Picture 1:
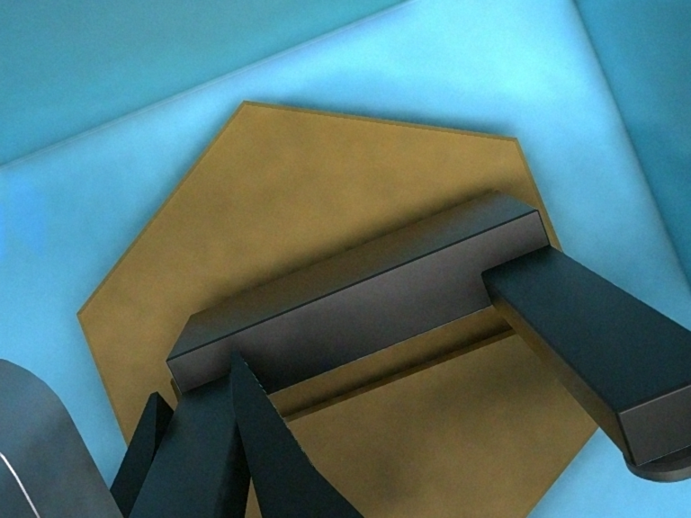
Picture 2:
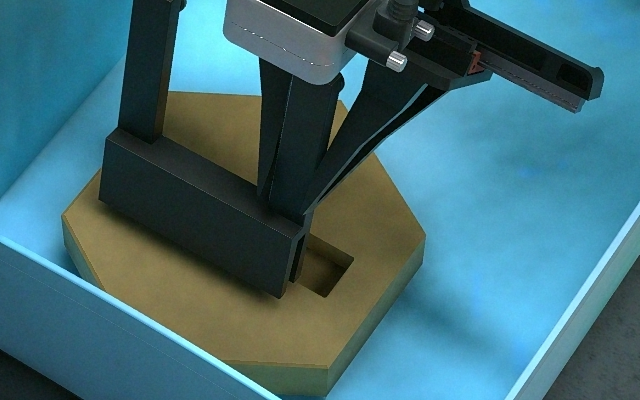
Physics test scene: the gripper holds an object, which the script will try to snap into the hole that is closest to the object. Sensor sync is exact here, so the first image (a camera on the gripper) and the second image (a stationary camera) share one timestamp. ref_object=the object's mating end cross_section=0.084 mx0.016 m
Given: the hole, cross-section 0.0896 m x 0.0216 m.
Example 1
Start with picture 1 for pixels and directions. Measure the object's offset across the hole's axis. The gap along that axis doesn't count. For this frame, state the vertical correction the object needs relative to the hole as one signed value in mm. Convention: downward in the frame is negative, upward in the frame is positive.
-19.3 mm
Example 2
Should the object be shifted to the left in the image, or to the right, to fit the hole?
It should be shifted to the left.
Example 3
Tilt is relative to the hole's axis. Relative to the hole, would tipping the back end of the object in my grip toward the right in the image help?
No
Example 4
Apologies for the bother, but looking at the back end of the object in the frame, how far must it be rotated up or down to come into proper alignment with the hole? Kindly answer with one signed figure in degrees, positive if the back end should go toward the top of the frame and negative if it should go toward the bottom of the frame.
+13°
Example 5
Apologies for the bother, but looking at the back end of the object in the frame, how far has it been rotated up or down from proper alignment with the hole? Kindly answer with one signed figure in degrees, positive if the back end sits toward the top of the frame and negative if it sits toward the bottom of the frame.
-13°
